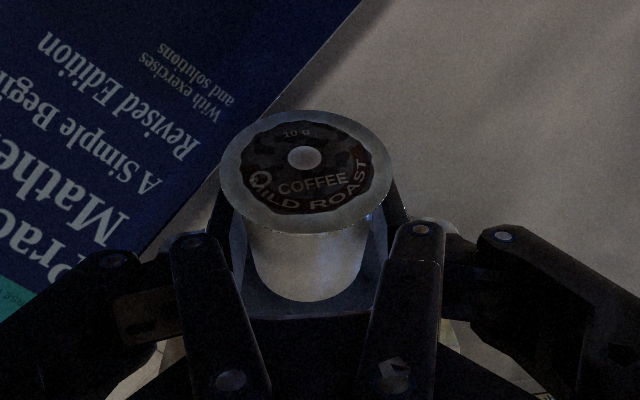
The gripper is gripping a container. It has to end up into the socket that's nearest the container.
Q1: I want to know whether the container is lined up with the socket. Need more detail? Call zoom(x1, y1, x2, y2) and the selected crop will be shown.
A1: zoom(170, 120, 450, 400)
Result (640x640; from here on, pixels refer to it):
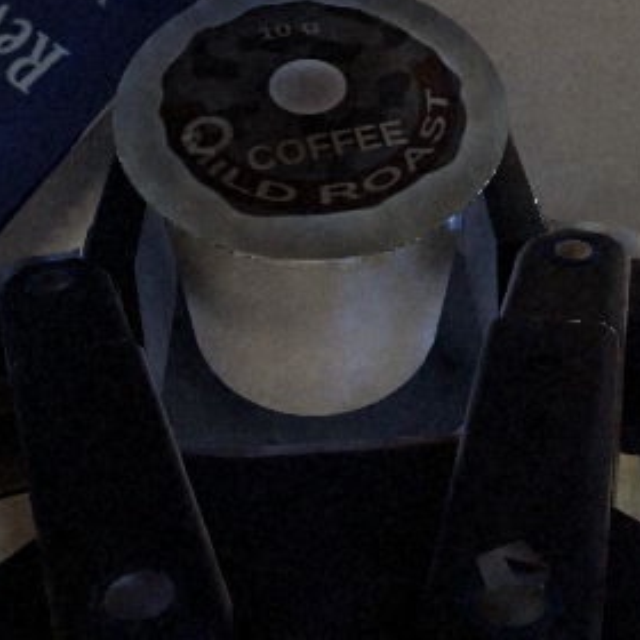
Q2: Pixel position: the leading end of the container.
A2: [315, 313]
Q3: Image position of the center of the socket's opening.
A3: [352, 325]
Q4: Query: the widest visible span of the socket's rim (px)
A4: 300 px
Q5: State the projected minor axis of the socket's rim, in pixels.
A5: 252 px
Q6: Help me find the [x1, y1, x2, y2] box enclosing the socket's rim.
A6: [201, 207, 501, 461]
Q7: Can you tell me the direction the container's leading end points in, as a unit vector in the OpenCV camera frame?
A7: [0.00, 0.66, 0.75]
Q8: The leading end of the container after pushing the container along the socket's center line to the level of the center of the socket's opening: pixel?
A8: [314, 327]
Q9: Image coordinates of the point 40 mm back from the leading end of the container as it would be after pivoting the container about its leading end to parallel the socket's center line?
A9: [330, 141]
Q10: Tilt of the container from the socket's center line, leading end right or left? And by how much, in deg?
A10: right, 4°
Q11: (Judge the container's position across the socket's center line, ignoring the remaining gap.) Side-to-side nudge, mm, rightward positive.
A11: 5.9 mm
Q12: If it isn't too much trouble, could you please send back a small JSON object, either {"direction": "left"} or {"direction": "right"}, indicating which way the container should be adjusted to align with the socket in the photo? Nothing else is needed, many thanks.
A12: {"direction": "right"}
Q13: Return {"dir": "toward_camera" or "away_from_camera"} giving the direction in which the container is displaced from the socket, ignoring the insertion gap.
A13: {"dir": "toward_camera"}
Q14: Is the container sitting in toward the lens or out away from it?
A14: in
